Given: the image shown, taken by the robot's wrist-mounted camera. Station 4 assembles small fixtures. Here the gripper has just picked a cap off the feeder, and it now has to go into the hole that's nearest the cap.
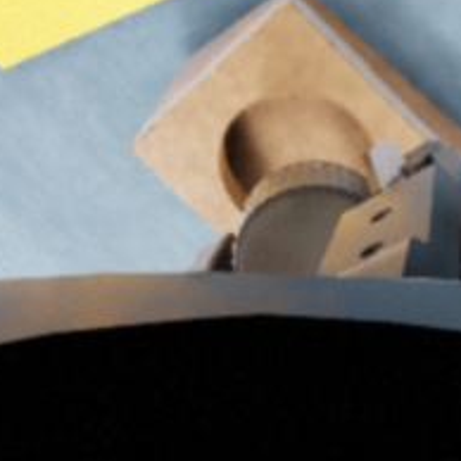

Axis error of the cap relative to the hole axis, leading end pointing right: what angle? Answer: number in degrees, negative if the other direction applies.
0
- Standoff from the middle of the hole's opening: 27.3 mm

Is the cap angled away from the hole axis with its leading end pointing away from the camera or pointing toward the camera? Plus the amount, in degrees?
Away, 9 deg

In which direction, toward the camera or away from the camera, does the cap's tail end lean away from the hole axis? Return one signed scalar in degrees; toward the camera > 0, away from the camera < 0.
9
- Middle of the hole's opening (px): (297,166)
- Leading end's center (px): (318,235)

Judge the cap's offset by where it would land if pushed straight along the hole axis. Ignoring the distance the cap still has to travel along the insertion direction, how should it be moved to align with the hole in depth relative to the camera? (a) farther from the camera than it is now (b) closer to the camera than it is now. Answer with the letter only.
b

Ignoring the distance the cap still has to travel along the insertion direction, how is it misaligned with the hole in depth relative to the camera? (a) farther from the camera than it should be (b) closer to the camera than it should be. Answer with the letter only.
a
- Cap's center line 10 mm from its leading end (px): (319,251)
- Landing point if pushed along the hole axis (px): (316,182)
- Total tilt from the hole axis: 9 deg
